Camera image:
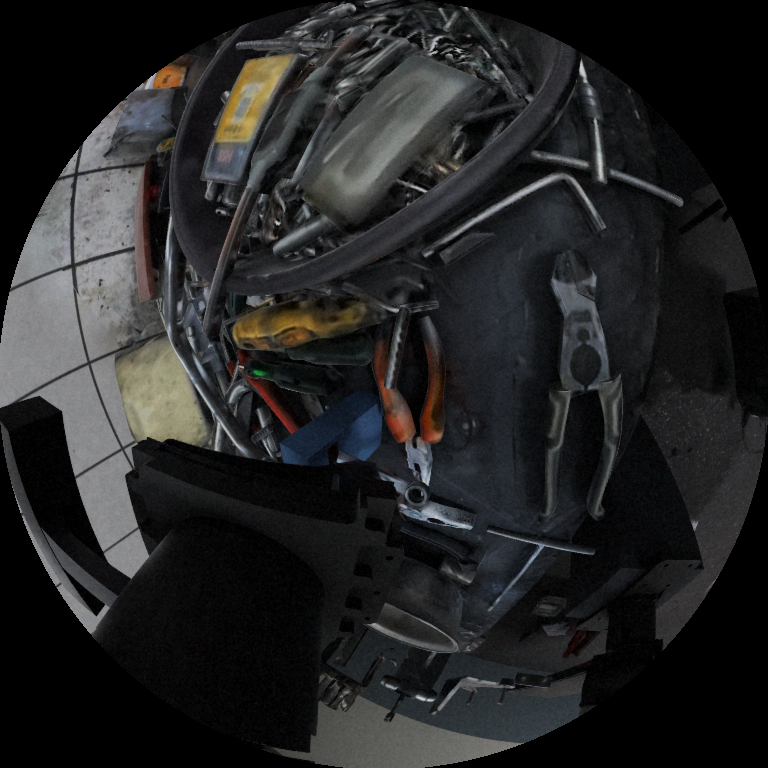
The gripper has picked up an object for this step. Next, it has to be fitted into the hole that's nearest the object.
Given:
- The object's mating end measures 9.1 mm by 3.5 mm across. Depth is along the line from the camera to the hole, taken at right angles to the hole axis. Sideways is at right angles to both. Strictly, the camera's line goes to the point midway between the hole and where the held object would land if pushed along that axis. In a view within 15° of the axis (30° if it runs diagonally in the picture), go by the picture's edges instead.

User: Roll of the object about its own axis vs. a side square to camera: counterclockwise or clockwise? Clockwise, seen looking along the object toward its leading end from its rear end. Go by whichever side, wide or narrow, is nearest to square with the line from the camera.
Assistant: Counterclockwise
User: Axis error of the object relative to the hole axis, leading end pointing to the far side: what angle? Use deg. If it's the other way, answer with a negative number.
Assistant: -5
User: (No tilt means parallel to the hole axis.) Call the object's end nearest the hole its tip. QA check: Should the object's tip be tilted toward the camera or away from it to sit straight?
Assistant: The tip should be tilted 5° away from the camera.
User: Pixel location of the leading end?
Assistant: (339, 455)
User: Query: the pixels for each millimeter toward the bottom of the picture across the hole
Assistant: 1.5
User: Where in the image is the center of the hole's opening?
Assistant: (333, 454)
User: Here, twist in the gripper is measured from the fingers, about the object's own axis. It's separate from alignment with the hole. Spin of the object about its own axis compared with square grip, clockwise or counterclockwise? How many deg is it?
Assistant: Hard to tell from this view: probably between 28° clockwise and 7° counterclockwise. A closer look or another angle would help.
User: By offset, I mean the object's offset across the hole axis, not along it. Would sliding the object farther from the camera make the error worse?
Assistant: Yes
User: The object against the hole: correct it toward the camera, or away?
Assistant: toward the camera
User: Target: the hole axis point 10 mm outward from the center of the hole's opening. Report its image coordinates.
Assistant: (345, 460)
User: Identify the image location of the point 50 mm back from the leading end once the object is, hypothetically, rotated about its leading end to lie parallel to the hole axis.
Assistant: (405, 486)
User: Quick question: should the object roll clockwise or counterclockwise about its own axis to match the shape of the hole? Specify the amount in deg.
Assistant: Hard to tell from this view: probably between 13° counterclockwise and 48° counterclockwise. I'd look again from closer, or from another side.
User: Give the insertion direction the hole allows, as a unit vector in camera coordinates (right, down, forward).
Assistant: [-0.86, -0.27, 0.42]
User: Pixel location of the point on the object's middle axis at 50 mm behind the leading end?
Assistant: (405, 488)
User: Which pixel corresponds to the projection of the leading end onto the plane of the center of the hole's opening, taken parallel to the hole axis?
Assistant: (336, 454)
